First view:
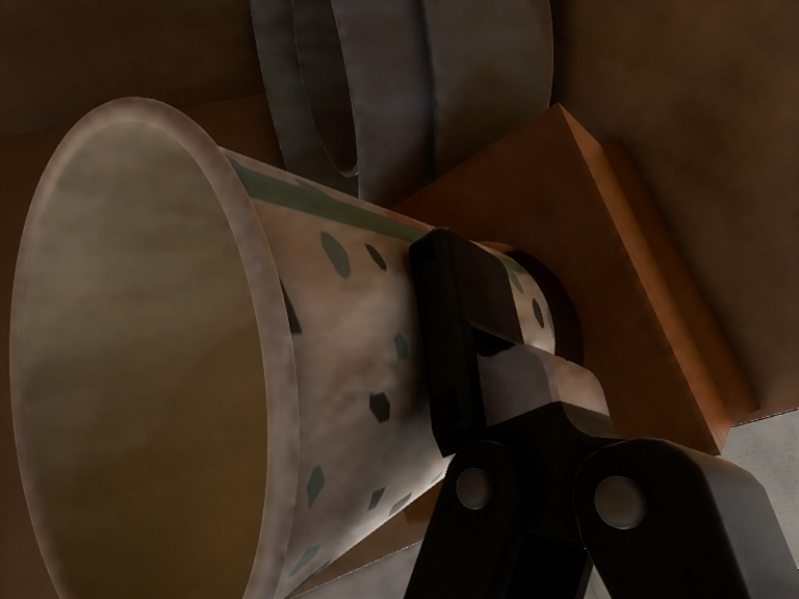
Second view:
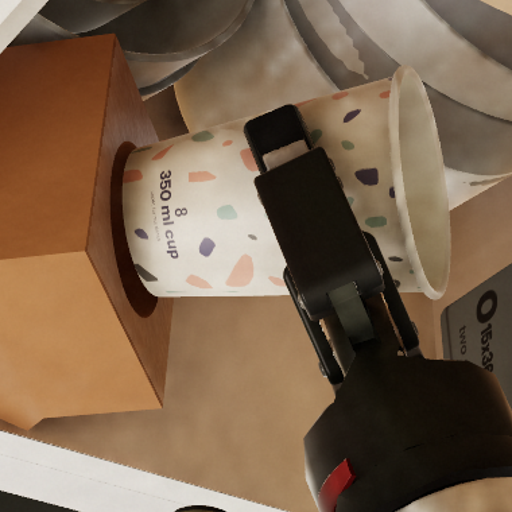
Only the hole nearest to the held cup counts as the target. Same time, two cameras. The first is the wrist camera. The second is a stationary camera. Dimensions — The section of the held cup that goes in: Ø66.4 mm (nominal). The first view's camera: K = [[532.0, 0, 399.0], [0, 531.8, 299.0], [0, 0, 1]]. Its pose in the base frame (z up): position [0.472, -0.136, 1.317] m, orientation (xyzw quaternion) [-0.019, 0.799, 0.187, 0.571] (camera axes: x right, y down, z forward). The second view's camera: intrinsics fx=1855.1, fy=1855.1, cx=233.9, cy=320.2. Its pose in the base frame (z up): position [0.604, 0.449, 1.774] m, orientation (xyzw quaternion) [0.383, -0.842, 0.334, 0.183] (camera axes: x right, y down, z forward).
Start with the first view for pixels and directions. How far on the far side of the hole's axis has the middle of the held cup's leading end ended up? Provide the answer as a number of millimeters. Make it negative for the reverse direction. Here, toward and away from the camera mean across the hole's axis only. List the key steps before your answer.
The first view: leading end at (466,338), hole at (475,348)
The second view: leading end at (149,222), hole at (137,229)
Let g be the gap along the axis, d the offset away from the first view's camera, and s the offset downward in the first view
s ≈ -3.5 mm
In the first view it looks 2.4 mm out along the axis: 0.45 g + 0.89 d + 0.02 s = 2.4
In the second view it looks 5.2 mm out along the axis: 0.96 g - 0.15 d - 0.22 s = 5.2
Solving: g = 4.7 mm, d = 0.4 mm
Answer: +0.4
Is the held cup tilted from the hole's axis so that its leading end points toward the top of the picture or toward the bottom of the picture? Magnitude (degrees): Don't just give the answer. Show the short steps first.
Leading end at (466,338)
50 mm back along its center line: (362,353)
If it were straight, that would be at (371,346)
The difference has a component of 6.4 px toward the bottom of the picture
At about 4.08 px/mm, that's 6.4 / 4.08 = 1.6 mm
Its tail end leans asin(1.6 / 50) = 2° that way, so its leading end points toward the top of the picture
Answer: 2° up
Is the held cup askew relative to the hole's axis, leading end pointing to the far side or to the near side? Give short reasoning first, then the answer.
If it were straight, the held cup would be seen about 28° from end-on
It's seen about 31° from end-on
Its tail end leans 31 - 28 = 3° to the far side, so its leading end points to the near side
Answer: near side
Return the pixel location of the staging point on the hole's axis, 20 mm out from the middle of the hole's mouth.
(445,352)
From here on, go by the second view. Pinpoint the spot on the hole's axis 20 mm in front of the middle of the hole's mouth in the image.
(186,224)
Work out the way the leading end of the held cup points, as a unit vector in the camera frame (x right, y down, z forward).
[-0.95, 0.12, 0.29]
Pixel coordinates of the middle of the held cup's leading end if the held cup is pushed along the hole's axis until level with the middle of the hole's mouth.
(138,223)
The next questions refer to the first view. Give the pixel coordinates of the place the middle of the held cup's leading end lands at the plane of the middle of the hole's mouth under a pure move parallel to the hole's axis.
(473,338)
